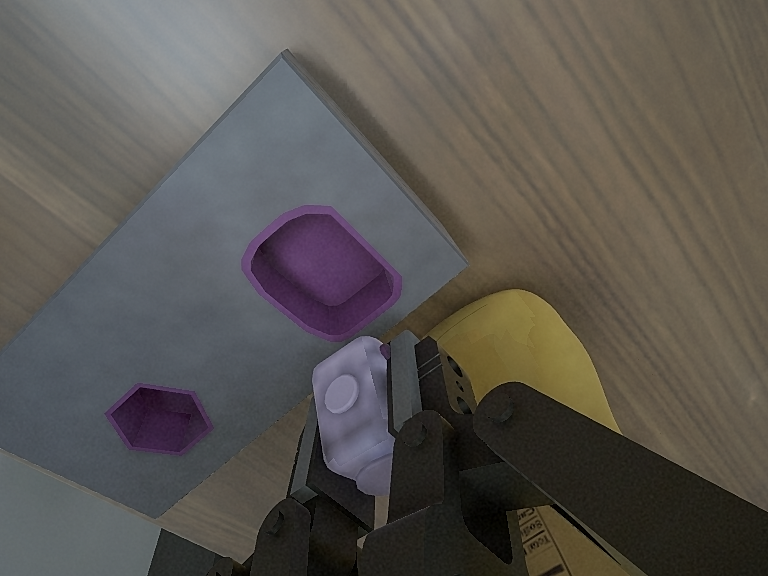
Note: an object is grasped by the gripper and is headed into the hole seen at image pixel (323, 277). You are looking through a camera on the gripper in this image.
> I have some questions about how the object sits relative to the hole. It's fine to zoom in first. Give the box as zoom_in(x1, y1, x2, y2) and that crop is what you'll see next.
zoom_in(150, 140, 520, 510)
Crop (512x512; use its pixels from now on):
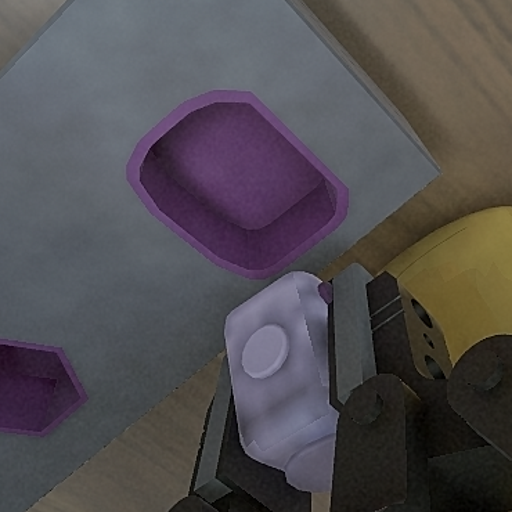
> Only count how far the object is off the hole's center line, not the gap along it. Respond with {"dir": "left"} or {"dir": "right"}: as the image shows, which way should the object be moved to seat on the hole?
{"dir": "left"}
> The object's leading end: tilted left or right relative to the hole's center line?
left
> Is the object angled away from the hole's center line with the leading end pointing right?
no
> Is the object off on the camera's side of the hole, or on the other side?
the other side
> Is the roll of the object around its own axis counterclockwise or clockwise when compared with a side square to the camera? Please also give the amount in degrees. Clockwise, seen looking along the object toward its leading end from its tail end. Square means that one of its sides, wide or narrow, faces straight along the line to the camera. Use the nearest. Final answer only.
31 deg counterclockwise
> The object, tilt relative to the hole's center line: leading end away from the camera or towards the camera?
towards
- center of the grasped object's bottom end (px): [304, 315]
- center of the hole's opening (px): [239, 190]
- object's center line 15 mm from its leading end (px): [318, 374]
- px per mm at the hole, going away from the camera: 4.2
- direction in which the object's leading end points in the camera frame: [-0.21, -0.65, 0.73]
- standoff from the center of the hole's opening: 13.6 mm
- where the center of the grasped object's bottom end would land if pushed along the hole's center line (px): [297, 279]
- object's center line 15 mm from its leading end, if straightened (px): [313, 363]
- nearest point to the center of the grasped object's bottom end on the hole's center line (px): [241, 222]
